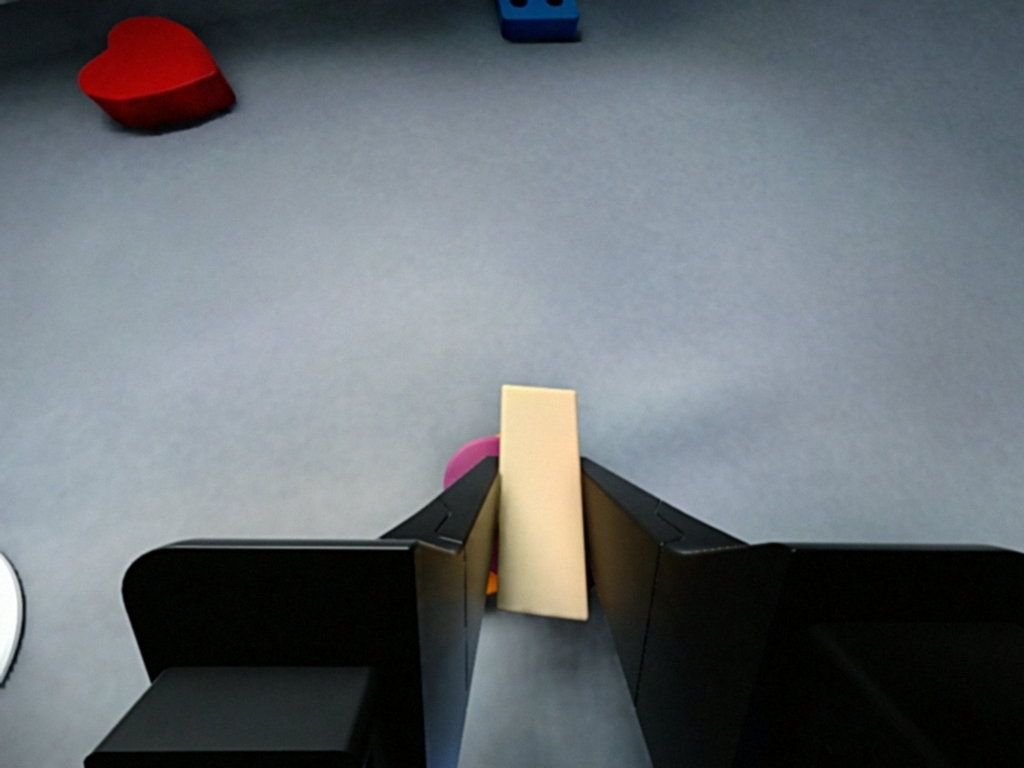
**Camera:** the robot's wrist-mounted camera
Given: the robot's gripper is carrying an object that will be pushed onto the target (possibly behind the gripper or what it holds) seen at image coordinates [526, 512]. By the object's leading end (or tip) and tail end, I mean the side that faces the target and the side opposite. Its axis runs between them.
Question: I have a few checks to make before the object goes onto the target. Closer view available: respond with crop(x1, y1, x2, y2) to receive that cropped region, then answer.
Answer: crop(320, 310, 670, 660)
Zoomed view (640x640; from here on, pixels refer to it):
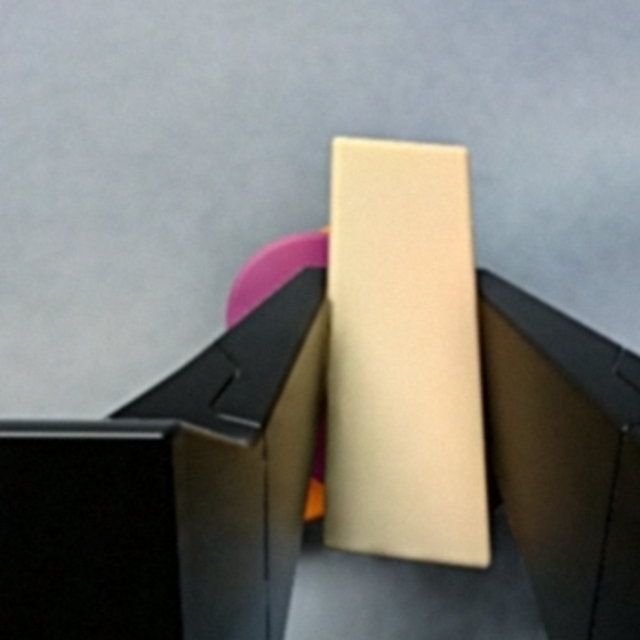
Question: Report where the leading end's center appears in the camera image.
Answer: [390, 331]
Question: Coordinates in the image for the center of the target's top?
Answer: [377, 370]
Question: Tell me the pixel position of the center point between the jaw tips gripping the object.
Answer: [383, 296]
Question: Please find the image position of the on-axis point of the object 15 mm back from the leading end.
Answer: [400, 333]
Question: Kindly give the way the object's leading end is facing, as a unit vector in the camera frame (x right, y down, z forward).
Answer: [-0.04, 0.27, 0.96]
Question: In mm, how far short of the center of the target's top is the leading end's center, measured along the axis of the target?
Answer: Unclear from nearly end-on: about 0 to 4 mm. A look from the side would settle it.
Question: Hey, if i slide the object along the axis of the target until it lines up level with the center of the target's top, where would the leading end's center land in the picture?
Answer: [389, 330]
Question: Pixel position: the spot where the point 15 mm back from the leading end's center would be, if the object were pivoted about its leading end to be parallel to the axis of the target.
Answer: [402, 334]
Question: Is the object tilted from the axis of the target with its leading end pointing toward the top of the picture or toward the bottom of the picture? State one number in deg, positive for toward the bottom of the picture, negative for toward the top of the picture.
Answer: 1
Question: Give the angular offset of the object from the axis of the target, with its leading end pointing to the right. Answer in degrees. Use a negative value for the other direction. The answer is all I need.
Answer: 1
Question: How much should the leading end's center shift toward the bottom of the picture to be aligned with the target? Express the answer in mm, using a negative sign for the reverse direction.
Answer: 6.8
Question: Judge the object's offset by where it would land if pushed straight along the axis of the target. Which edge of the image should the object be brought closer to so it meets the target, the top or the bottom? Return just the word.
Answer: bottom
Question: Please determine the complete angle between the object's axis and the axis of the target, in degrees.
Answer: 1
